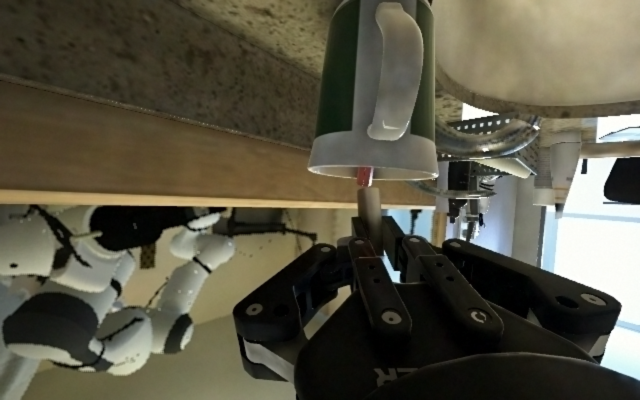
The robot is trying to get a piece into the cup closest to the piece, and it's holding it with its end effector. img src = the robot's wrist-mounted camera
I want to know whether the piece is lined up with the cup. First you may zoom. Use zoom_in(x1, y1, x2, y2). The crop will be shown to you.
zoom_in(260, 90, 500, 330)
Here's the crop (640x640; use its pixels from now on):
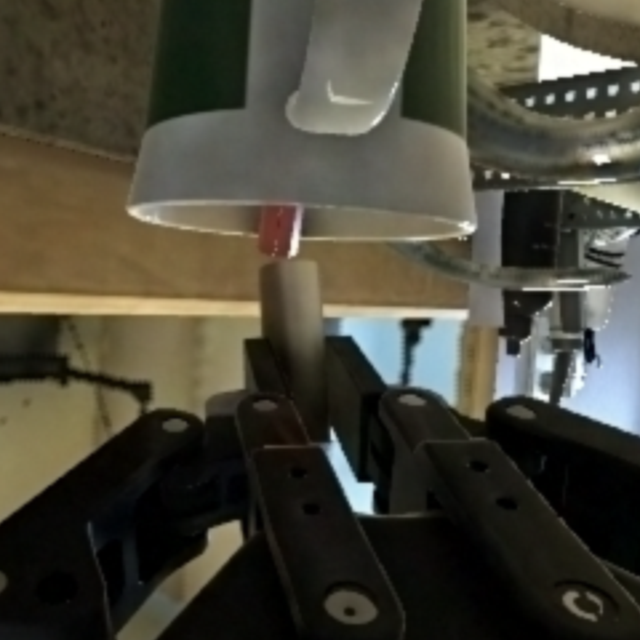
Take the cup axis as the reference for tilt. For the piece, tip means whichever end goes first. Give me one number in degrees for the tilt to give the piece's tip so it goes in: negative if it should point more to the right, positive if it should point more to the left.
-8°
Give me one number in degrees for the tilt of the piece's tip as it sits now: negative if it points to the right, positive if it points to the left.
+8°
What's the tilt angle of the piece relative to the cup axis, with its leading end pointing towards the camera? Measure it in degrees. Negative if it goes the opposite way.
-10
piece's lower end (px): (288,265)
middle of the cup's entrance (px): (291,224)
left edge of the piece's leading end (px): (257,267)
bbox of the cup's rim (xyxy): [136, 203, 463, 238]
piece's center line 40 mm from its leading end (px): (298,410)
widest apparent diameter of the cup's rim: 327 px
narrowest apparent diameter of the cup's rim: 32 px
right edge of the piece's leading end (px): (319,262)
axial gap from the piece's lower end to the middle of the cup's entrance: 11 mm
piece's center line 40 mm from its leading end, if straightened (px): (278,407)
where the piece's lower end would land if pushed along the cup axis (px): (290,224)
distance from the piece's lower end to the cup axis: 0 mm
